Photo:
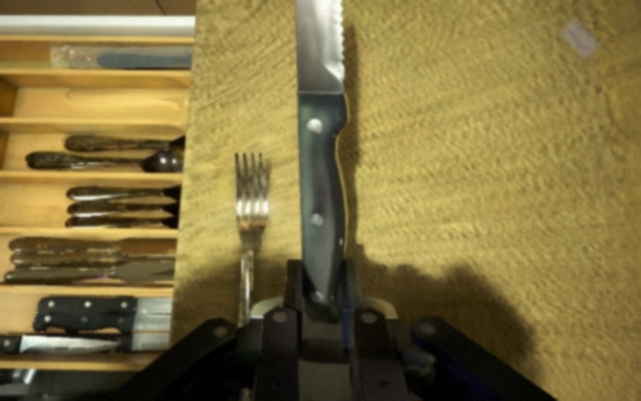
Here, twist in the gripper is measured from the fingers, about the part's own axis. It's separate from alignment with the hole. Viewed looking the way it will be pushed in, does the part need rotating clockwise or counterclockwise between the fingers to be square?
counterclockwise
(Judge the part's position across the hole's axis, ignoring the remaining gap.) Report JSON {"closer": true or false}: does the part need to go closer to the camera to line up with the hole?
{"closer": true}
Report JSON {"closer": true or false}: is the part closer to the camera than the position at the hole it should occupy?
{"closer": false}
